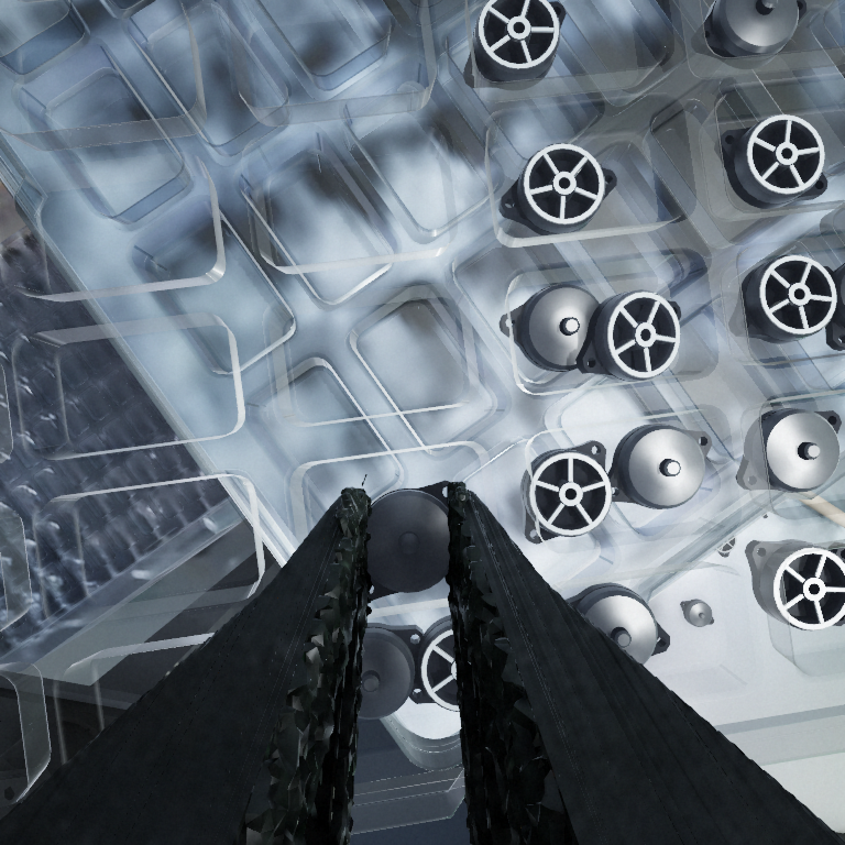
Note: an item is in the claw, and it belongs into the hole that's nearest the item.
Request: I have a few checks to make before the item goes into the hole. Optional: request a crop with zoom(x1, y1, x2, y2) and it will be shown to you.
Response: zoom(190, 260, 680, 750)
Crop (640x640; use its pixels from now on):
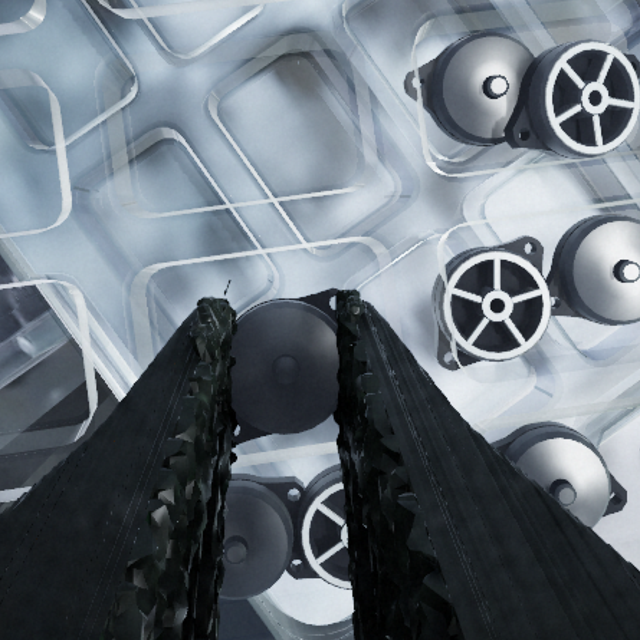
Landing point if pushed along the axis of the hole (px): [284, 355]
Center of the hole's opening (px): [268, 333]
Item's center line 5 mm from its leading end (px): [285, 367]
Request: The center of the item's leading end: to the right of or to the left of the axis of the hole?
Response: Right
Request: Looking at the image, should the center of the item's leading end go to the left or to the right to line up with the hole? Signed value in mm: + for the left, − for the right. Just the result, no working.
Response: +2.4
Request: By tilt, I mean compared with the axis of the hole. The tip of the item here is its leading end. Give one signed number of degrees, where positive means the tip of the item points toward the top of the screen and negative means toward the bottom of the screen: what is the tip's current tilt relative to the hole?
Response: -4.7
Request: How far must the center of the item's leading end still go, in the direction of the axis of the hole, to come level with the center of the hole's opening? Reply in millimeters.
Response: Can't tell exactly when looking along the axis: probably 0 to 9 mm. A look from the side would help.
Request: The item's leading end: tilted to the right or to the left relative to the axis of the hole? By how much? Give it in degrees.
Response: Right, 0.2 degrees
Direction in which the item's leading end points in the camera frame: [-0.04, 0.10, 0.99]
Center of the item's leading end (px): [285, 363]
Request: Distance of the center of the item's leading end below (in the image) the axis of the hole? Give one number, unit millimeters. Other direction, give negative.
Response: +3.5
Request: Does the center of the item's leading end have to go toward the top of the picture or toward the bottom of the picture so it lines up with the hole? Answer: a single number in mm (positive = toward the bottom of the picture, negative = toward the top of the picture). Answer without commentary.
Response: -3.5
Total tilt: 4.7 degrees
